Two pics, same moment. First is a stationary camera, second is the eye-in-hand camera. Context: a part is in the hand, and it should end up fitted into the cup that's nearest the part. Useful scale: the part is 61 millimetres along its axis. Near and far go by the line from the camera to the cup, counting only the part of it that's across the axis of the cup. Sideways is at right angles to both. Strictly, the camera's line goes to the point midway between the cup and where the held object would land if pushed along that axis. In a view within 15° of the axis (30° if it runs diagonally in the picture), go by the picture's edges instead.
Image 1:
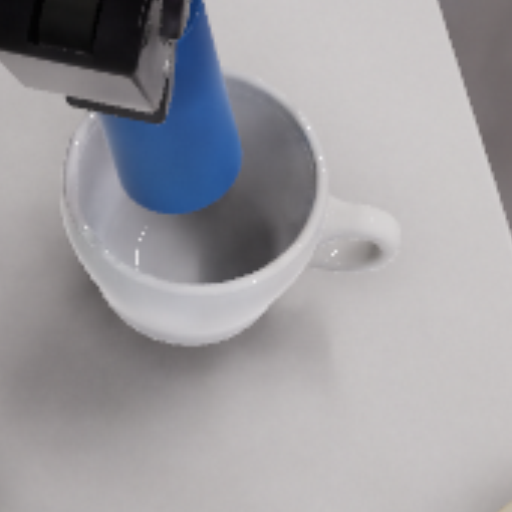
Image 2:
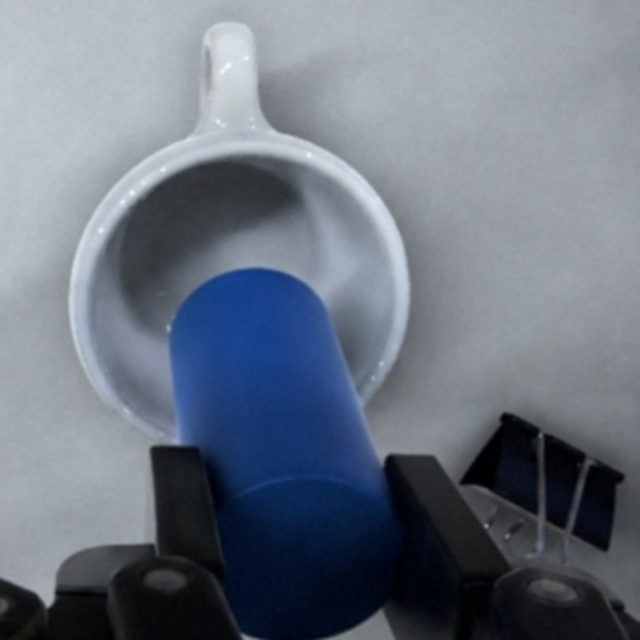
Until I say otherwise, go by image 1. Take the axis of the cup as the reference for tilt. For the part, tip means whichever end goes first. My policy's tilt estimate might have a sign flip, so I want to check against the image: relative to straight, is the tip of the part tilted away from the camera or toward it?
The tip is tilted toward the camera.
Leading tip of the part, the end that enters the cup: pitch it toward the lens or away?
Away
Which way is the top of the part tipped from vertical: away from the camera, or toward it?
away
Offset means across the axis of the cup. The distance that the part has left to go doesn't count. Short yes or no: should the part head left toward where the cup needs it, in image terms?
No
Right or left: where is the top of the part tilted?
left
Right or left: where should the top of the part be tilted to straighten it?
right
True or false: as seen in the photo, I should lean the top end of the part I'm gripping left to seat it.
False
